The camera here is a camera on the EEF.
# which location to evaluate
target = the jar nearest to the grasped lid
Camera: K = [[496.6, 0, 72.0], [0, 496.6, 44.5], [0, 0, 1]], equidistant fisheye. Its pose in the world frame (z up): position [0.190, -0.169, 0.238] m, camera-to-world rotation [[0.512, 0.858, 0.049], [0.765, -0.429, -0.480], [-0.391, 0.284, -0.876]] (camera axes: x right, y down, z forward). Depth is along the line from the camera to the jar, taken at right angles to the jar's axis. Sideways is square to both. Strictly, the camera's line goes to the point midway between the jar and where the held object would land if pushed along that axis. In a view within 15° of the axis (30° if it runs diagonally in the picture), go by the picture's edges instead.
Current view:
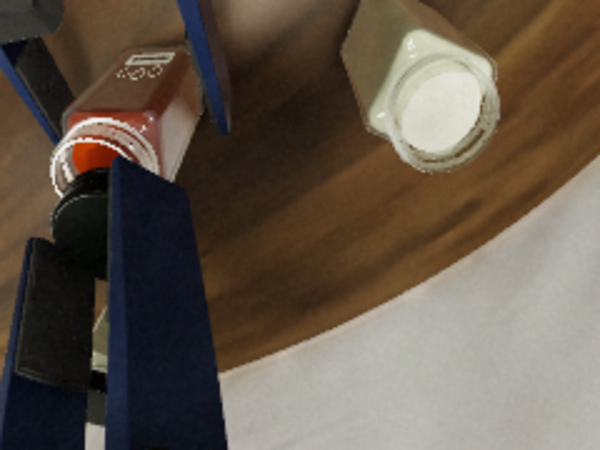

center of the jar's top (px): [96, 182]
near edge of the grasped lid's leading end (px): [145, 175]
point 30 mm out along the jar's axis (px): [61, 232]
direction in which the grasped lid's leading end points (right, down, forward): [0.35, -0.31, 0.88]
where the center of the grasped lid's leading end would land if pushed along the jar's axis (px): [125, 204]
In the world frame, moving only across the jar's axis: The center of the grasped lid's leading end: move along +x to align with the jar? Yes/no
no
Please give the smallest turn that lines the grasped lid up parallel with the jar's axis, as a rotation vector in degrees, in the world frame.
[1, -3, 0]
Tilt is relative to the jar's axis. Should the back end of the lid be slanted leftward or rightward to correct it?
It should be slanted leftward.
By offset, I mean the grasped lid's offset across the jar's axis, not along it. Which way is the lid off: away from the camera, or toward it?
away
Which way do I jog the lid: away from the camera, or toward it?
toward
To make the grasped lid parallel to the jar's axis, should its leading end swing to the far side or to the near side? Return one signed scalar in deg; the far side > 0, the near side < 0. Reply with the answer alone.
0.2
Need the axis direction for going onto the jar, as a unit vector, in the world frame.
[0.00, 0.00, -1.00]
